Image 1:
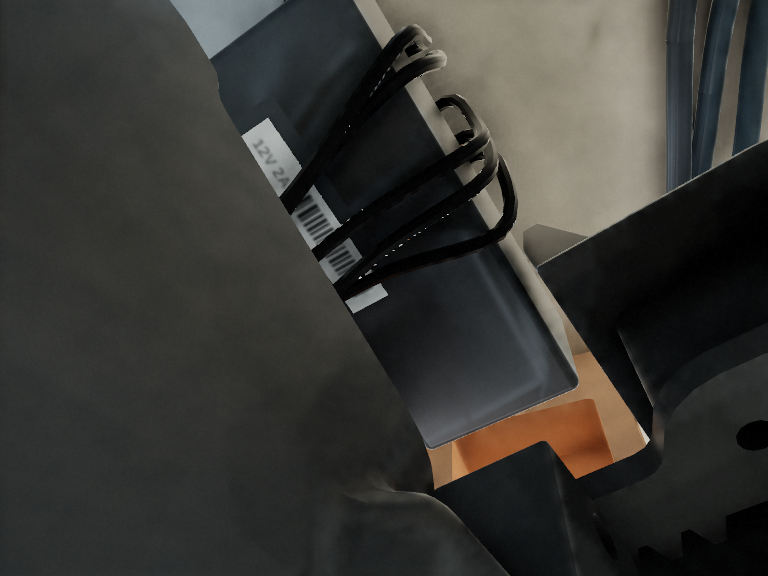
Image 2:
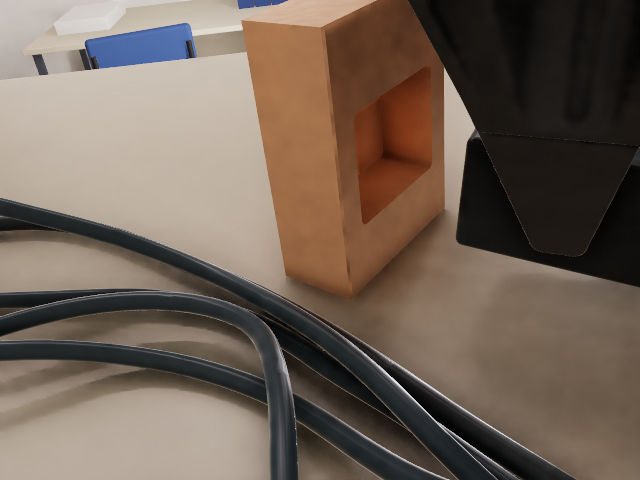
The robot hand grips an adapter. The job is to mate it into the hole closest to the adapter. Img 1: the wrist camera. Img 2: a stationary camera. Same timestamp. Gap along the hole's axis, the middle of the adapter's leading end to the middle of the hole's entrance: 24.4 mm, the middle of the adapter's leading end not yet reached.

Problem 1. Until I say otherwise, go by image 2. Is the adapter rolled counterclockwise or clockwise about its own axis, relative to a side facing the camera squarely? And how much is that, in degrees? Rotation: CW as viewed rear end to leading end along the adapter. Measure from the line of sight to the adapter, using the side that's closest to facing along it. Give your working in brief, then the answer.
Across its leading end, its midline runs from (471,208) to (485,106)
Square to the camera, that would run from (465,216) to (491,101)
So it's rolled about 29° counterclockwise
Final answer: counterclockwise, 29°

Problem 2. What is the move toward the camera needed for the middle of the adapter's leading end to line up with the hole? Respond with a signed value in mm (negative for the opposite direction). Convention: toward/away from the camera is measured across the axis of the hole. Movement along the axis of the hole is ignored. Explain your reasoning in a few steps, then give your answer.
Image 2: leading end at (478,160), hole at (397,143)
Image 1: leading end at (499,385), hole at (527,458)
Let g be the gap along the axis, d the offset away from image 2's camera, and s the offset downward in image 2
s ≈ 0.2 mm
In image 2 it looks 21.3 mm out along the axis: 0.88 g + 0.48 d = 21.3
In image 1 it looks 0.3 mm across the axis (right is positive): -0.78 d + 0.62 s = 0.3
Solving: g = 24.3 mm, d = -0.2 mm
Final answer: -0.2

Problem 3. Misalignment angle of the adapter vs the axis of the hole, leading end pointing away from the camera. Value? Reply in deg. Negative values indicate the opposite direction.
-12

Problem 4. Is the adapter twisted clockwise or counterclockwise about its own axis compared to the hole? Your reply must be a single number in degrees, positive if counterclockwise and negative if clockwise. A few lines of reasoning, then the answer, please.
Across its leading end, its midline runs from (471,208) to (485,106)
Matched to the hole, that would run from (471,208) to (485,106)
So it's rolled about 0°
Final answer: 0
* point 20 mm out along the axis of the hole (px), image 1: (504,399)
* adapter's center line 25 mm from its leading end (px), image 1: (445,301)
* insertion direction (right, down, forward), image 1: [0.38, 0.82, 0.43]
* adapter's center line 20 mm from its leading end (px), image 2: (558,175)
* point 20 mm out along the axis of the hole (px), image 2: (463,156)
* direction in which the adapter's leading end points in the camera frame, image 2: [-0.90, -0.23, 0.36]
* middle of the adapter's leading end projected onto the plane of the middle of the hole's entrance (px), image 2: (396,144)
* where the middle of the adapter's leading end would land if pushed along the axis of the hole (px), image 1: (528,458)
